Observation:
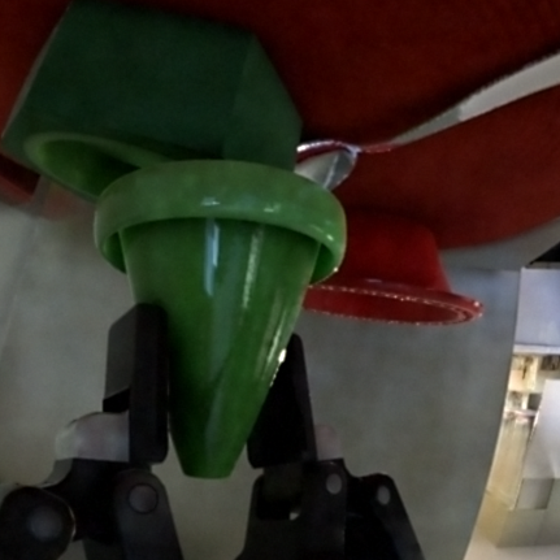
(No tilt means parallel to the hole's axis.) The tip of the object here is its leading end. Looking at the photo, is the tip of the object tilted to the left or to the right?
To the left.

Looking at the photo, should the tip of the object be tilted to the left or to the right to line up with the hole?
To the right.

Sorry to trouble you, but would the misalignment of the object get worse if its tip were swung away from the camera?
Yes

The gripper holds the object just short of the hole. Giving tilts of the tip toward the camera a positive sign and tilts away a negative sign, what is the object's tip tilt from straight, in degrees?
-12°

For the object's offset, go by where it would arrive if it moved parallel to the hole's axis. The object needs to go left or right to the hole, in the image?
Left

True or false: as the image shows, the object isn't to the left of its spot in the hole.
True

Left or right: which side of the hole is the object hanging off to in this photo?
right

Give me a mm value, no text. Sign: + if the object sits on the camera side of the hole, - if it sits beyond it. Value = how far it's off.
29.5

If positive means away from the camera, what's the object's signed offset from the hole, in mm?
-29.5 mm

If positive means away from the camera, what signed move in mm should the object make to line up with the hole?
+29.5 mm
